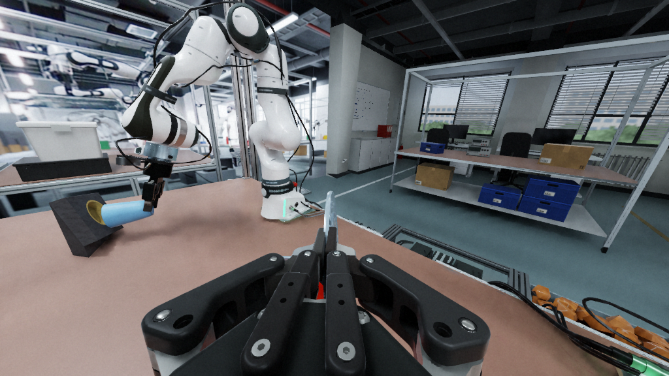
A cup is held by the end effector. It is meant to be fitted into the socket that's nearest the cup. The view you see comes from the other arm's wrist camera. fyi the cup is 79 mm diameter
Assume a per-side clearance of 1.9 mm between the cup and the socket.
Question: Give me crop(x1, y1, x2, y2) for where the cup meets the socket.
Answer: crop(70, 170, 170, 270)
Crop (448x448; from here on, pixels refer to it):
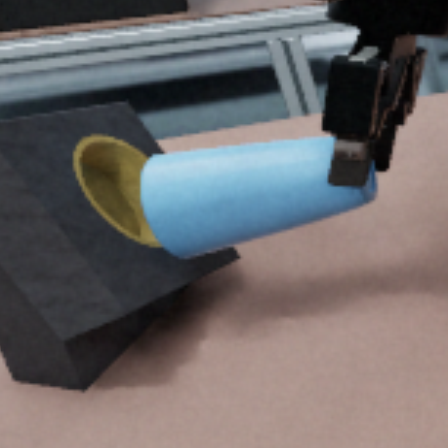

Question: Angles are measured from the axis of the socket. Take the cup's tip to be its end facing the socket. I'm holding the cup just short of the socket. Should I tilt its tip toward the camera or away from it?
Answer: Away from the camera.

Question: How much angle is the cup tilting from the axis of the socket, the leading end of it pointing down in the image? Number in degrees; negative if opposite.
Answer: -14

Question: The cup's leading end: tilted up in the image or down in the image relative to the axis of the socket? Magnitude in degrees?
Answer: Up, 14 deg

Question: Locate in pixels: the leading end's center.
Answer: (172,207)

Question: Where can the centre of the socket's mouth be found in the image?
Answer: (133,191)

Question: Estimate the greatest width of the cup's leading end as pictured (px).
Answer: 108 px

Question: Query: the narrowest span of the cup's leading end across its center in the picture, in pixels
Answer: 56 px

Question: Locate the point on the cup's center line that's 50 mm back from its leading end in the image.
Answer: (264,189)

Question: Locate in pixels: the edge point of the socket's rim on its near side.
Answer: (97,204)

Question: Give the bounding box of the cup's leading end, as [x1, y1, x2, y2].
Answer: [139, 155, 202, 258]

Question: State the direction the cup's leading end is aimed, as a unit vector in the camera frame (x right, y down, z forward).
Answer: [-0.85, 0.21, -0.48]

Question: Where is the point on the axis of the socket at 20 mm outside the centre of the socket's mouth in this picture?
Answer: (168,178)

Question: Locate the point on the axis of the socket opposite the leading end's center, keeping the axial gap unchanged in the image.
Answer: (155,183)

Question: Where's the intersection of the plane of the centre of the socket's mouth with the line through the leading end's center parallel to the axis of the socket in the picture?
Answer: (150,215)
